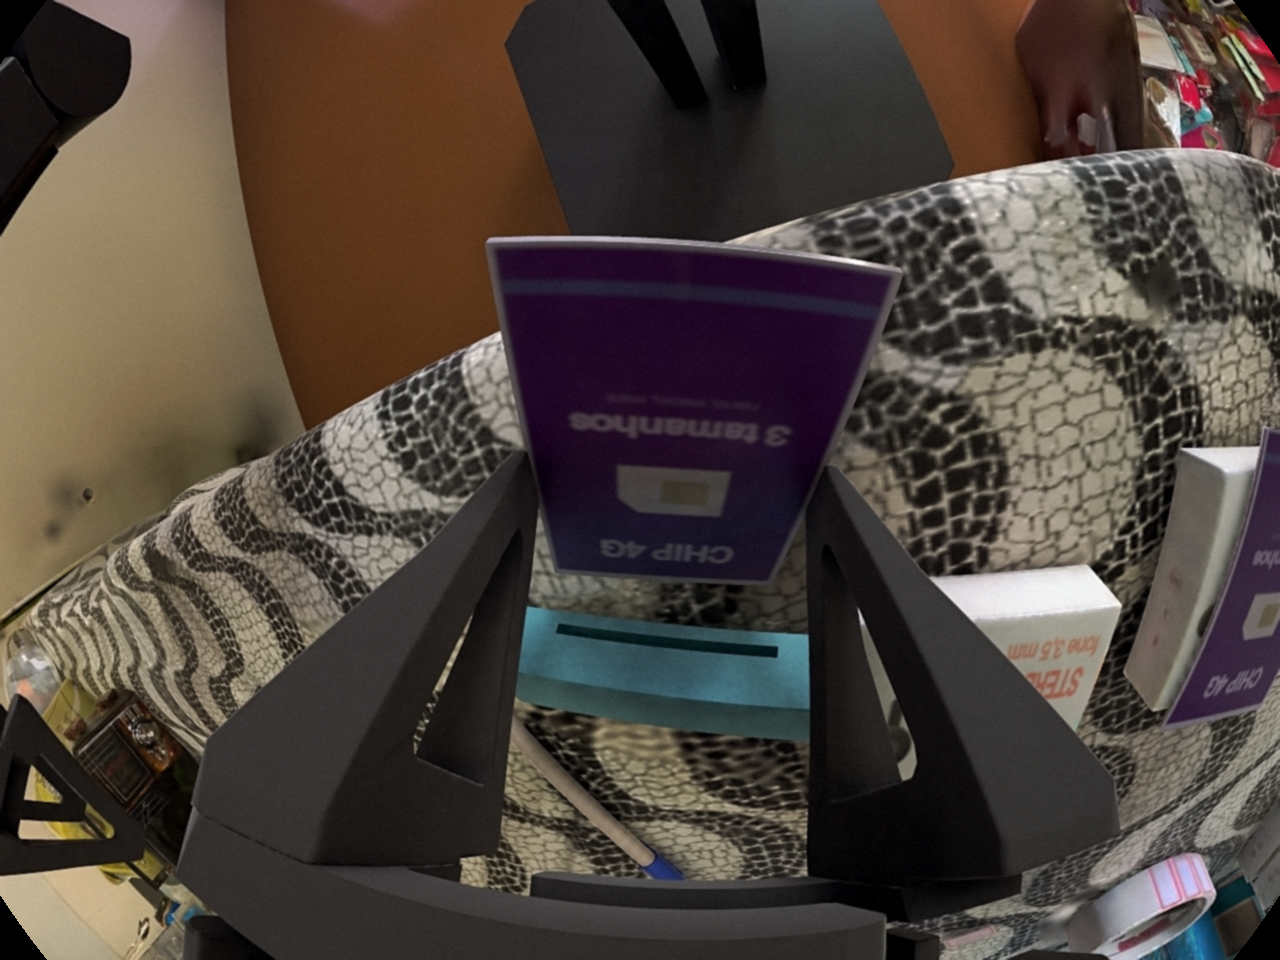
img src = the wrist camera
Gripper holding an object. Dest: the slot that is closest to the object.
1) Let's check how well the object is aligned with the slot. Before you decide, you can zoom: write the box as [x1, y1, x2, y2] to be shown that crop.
[410, 70, 1040, 700]
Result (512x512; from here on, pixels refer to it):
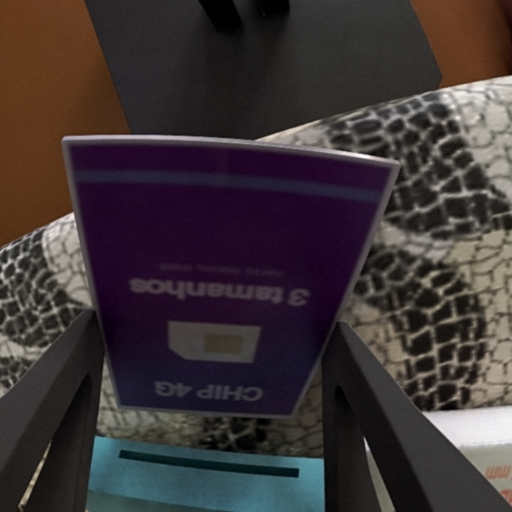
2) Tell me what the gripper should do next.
Swing the object's back end 9 degrees left and 10 degrees away from the camera, pivoting on its leading end. Turn it 8 degrees clockwise, as seen from its back end. Shift the object 4 mm left and 15 mm towards the camera. Then push it straight in.
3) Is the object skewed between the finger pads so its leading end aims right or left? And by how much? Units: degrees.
Left, 1 degree
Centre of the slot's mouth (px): [205, 464]
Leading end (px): [206, 412]
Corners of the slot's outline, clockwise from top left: [120, 449], [299, 468], [298, 477], [118, 457]
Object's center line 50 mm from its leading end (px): [218, 310]
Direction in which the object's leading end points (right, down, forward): [-0.02, 0.61, 0.79]
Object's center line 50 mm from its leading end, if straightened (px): [179, 291]
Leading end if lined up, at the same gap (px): [202, 455]
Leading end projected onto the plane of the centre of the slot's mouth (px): [208, 423]
